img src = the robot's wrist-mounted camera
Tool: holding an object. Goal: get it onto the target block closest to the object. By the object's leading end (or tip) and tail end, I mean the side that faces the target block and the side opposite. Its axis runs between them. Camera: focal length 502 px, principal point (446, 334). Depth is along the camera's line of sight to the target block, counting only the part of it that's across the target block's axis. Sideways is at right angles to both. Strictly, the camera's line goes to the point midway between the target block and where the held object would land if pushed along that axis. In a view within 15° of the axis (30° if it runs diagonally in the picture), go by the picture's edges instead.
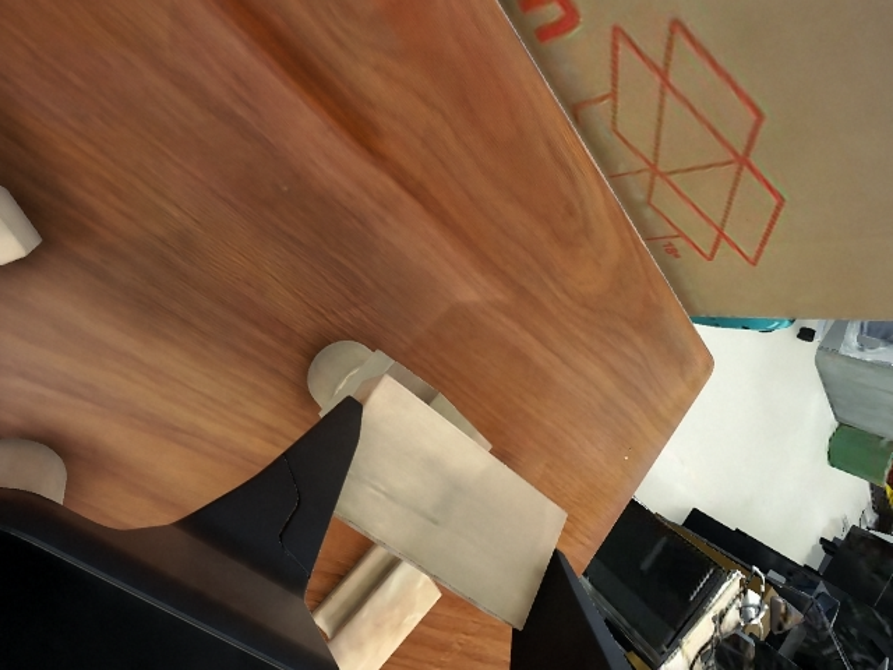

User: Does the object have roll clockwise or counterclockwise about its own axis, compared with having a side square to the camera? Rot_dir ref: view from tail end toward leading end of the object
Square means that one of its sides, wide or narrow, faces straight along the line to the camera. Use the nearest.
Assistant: clockwise
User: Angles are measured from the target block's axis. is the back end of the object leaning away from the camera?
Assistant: no
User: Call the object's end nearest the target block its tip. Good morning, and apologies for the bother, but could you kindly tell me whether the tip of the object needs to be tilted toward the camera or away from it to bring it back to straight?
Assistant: Toward
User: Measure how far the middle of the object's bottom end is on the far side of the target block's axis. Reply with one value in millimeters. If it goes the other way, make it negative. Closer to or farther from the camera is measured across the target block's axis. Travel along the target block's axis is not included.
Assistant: -8
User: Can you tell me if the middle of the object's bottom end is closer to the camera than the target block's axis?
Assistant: yes
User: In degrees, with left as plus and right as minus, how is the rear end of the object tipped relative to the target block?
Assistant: -16.2°
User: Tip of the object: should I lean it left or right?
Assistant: Right.
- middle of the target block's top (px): (434, 460)
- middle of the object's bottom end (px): (426, 499)
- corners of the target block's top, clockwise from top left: (438, 391), (494, 445), (430, 524), (364, 478)
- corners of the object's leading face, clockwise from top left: (363, 379), (533, 507), (487, 614), (289, 488)
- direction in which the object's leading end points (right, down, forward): [-0.49, 0.18, 0.85]
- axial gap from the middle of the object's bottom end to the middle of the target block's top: 15 mm
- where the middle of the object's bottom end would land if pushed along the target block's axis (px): (398, 468)
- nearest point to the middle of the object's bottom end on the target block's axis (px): (464, 489)
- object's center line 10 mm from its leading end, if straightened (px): (447, 522)
